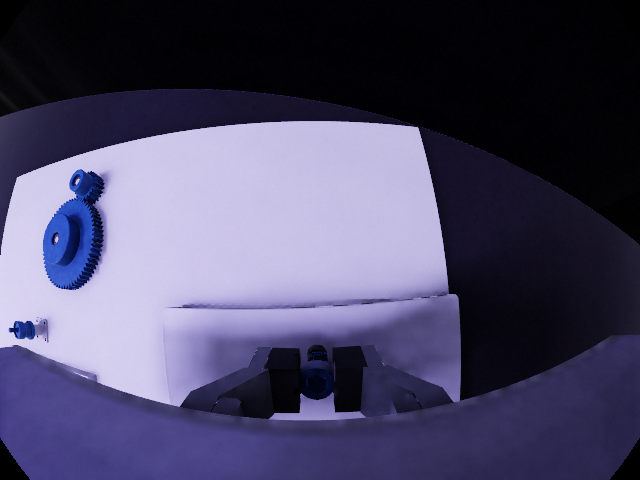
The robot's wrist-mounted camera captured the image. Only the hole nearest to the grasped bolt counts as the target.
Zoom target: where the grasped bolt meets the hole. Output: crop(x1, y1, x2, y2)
crop(270, 310, 370, 410)
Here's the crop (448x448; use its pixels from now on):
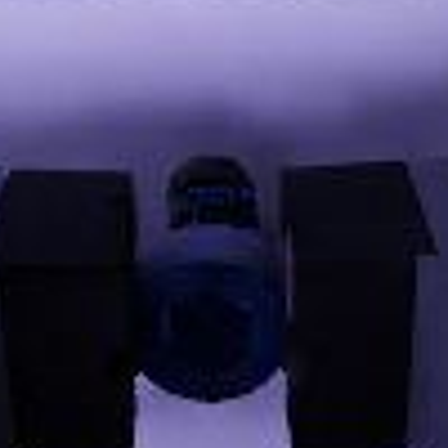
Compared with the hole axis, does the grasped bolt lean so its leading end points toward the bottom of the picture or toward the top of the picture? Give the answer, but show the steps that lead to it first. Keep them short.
Leading end at [215, 205]
20 mm back along its center line: [210, 290]
If it were straight, that would be at [231, 256]
The difference has a component of 34.7 px toward the bottom of the picture
At about 11.68 px/mm, that's 34.7 / 11.68 = 3.0 mm
Its back end leans asin(3.0 / 20) = 9° that way, so its leading end points toward the top of the picture
=> Up
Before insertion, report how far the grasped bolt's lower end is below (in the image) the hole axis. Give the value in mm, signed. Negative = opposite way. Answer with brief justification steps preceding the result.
Leading end at [215, 205], hole at [211, 198]
Gap along the axis ≈ 5.7 mm
Pushed straight in, it lands at [211, 194]
Its miss has a component of 4.0 px toward the top of the picture
Scale that way ≈ 9.45 px/mm
Offset = 4.0 / 9.45 = 0.4 mm
=> -0.4
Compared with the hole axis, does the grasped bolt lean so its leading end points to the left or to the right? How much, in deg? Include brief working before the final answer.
Leading end at [215, 205]
20 mm back along its center line: [210, 290]
If it were straight, that would be at [231, 256]
The difference has a component of 20.6 px to the left
At about 12.62 px/mm, that's 20.6 / 12.62 = 1.6 mm
Its back end leans asin(1.6 / 20) = 5° that way, so its leading end points to the right
=> 5° right
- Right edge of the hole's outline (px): [256, 197]
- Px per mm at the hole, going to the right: 9.9
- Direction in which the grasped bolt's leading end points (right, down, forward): [0.01, 0.09, 1.00]
